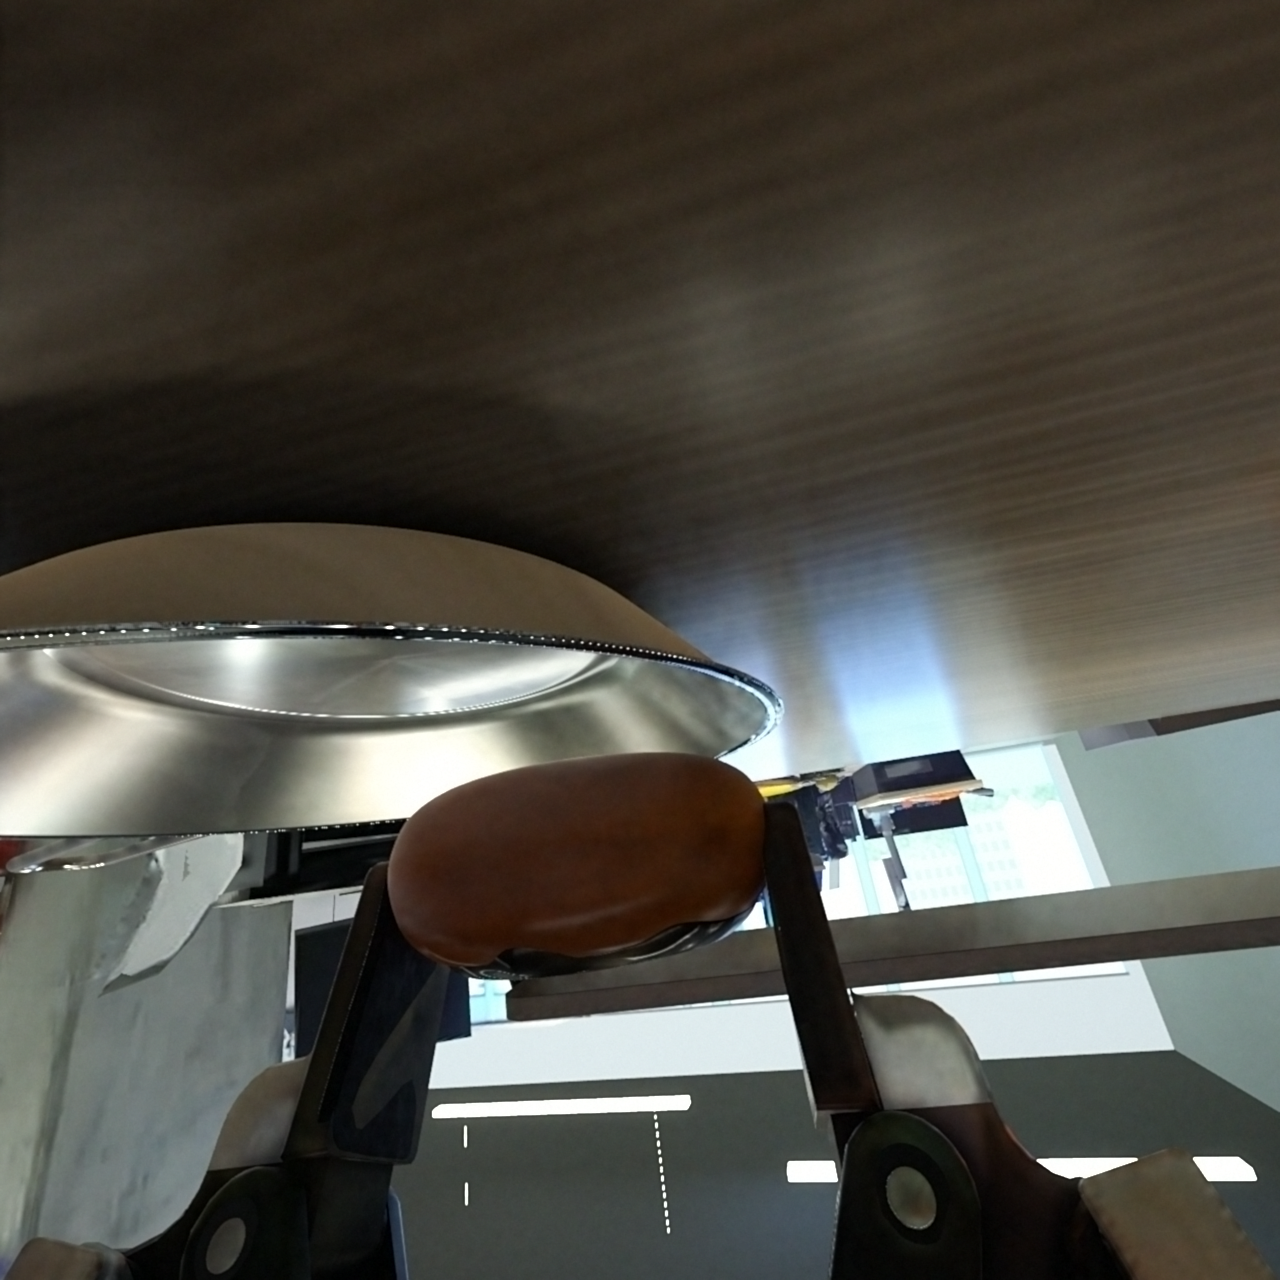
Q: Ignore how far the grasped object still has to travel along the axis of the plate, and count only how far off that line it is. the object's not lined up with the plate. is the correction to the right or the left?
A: to the left

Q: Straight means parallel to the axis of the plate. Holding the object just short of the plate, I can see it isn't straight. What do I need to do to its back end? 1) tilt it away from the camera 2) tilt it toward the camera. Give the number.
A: 1
